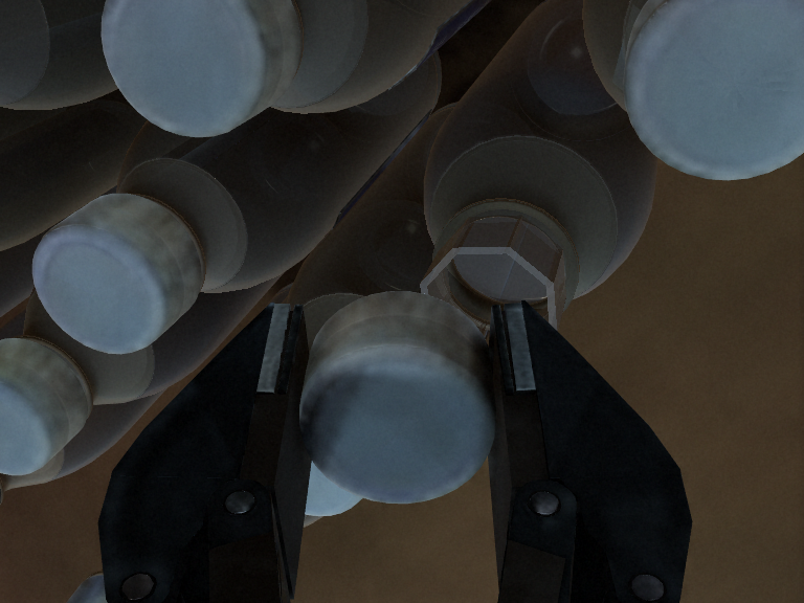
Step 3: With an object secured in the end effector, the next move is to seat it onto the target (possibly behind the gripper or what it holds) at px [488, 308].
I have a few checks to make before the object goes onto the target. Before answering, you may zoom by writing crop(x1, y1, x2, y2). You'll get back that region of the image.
crop(250, 90, 710, 550)
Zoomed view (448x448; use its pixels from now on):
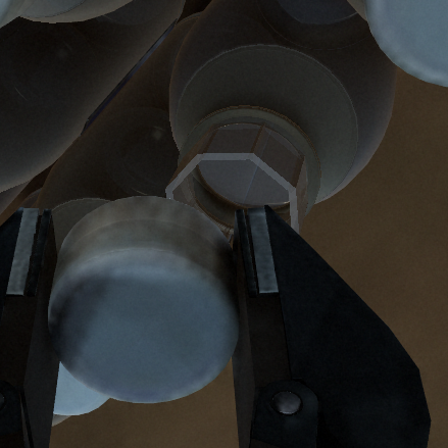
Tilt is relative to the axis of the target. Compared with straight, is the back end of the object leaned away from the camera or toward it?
Toward the camera
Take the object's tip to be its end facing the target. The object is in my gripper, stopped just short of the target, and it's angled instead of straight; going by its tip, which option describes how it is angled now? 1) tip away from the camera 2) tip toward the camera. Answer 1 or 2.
1
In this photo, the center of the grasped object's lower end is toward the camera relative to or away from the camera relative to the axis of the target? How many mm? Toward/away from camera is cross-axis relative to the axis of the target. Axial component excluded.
8.9 mm away
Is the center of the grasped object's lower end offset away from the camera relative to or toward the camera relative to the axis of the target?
away
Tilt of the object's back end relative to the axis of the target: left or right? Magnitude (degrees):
13.5° right
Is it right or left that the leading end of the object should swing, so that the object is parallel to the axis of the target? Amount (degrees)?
13.5° right
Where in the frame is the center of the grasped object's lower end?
[146, 273]
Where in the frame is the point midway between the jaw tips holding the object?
[145, 273]
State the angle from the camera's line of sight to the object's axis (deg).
33.5
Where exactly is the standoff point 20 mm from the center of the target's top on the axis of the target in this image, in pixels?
[209, 269]
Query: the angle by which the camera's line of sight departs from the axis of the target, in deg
31.1
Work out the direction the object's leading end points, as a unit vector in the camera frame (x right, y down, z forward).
[0.03, -0.48, 0.88]
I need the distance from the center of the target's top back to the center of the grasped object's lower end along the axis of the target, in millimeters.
16.8
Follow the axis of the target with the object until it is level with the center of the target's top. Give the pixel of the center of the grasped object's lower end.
[170, 226]
